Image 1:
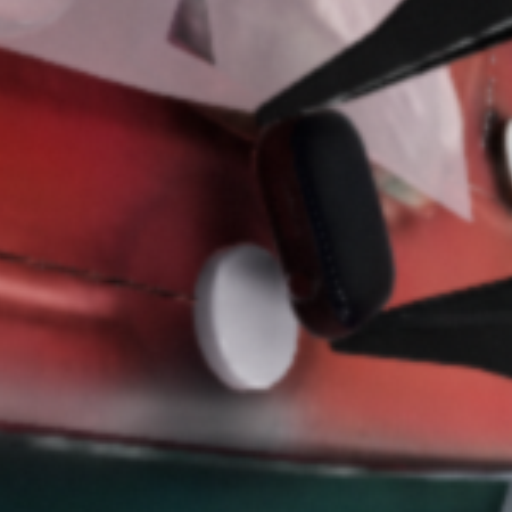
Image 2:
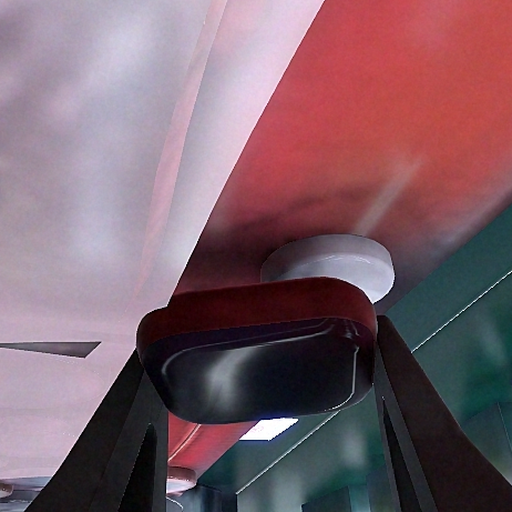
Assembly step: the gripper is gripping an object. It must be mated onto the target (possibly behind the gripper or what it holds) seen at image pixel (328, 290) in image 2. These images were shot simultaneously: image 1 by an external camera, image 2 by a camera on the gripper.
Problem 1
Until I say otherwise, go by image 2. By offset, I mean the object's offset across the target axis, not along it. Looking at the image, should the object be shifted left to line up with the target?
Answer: No

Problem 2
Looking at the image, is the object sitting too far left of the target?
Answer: Yes

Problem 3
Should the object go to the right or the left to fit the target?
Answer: It should go to the right.

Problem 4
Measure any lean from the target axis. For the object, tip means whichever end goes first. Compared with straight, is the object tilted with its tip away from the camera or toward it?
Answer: It's tilted with its tip away from the camera.

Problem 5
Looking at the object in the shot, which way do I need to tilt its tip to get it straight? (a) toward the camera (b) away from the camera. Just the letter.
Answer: a

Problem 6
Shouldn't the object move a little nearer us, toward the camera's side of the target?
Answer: No

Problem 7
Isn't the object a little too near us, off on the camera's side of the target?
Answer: Yes
